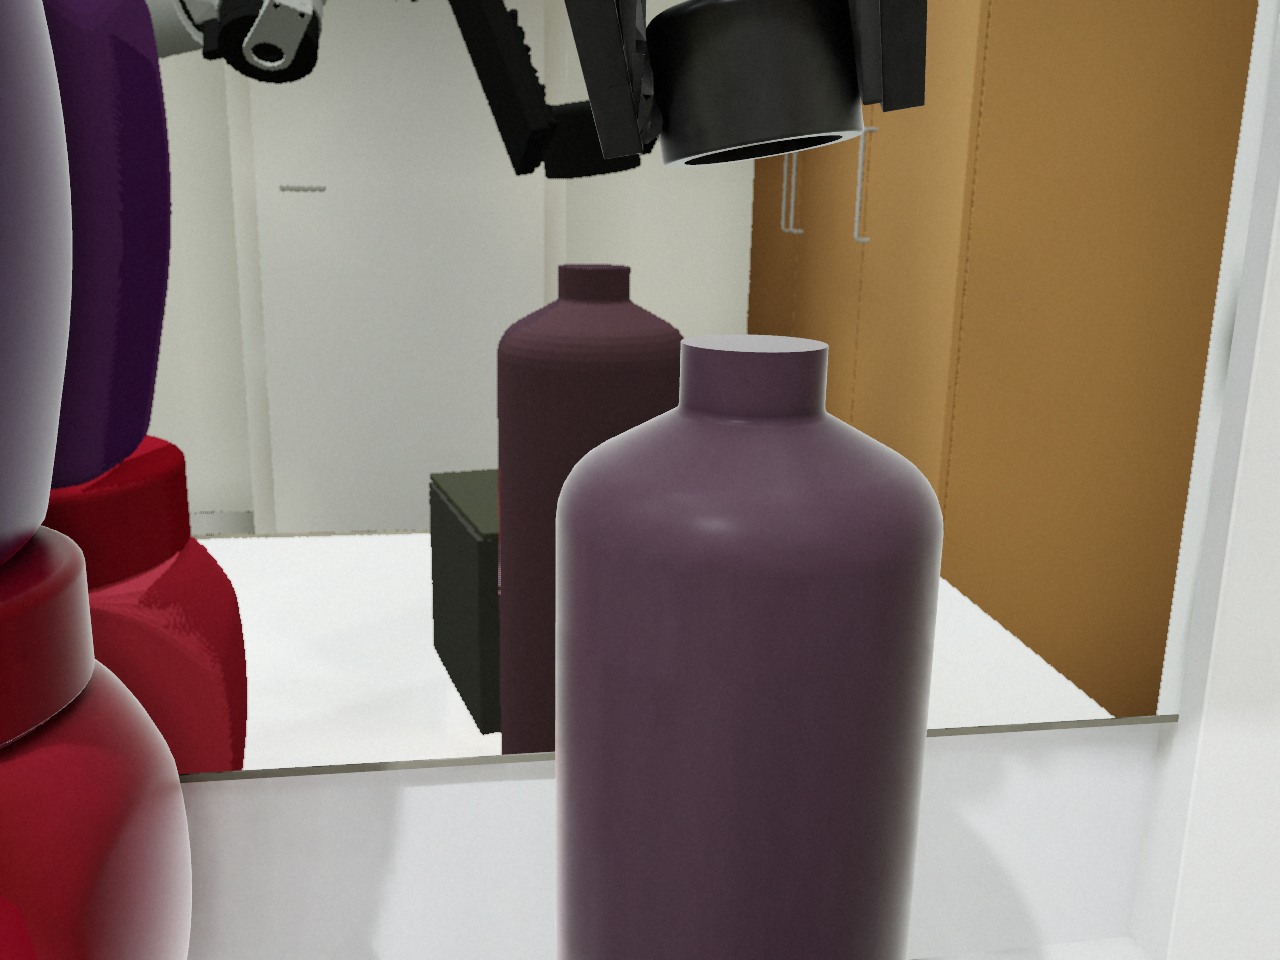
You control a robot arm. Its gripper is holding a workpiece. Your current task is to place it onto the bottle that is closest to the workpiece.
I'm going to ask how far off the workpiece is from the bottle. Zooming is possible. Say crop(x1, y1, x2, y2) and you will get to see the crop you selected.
crop(500, 0, 1040, 540)
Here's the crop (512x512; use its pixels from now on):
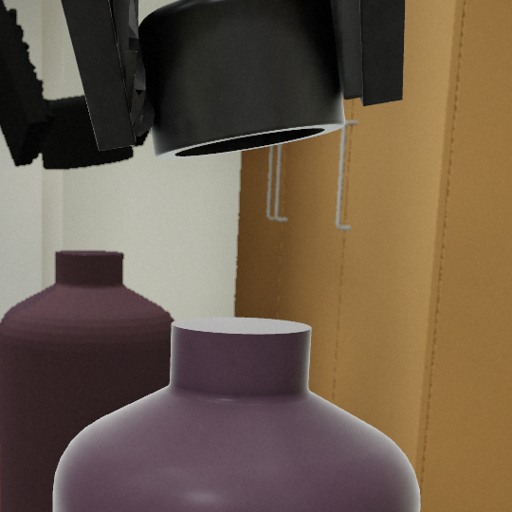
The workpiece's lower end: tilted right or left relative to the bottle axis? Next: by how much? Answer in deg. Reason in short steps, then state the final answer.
Lower end at (249, 142)
20 mm back along its center line: (233, 25)
If it were straight, that would be at (254, 23)
The difference has a component of 20.3 px left
At about 5.76 px/mm, that's 20.3 / 5.76 = 3.5 mm
Its rear end leans asin(3.5 / 20) = 10° that way, so its lower end points right
So: 10° right
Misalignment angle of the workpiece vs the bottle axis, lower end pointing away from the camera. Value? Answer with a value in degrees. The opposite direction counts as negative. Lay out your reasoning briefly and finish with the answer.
Lower end at (249, 142)
20 mm back along its center line: (233, 25)
If it were straight, that would be at (254, 23)
The difference has a component of 0.6 px farther from the camera
At about 0.86 px/mm, that's 0.6 / 0.86 = 0.7 mm
Its rear end leans asin(0.7 / 20) = 2° that way, so its lower end points closer to the camera
So: -2
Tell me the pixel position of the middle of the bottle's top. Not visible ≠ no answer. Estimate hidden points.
(241, 325)
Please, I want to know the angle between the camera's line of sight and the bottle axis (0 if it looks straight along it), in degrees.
83
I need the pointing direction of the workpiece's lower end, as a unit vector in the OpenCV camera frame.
[0.15, 0.97, 0.18]
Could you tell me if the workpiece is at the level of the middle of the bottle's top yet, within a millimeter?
No
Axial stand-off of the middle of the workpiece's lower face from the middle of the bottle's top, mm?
32.7 mm
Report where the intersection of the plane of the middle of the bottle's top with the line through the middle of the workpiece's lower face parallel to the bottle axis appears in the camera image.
(241, 326)
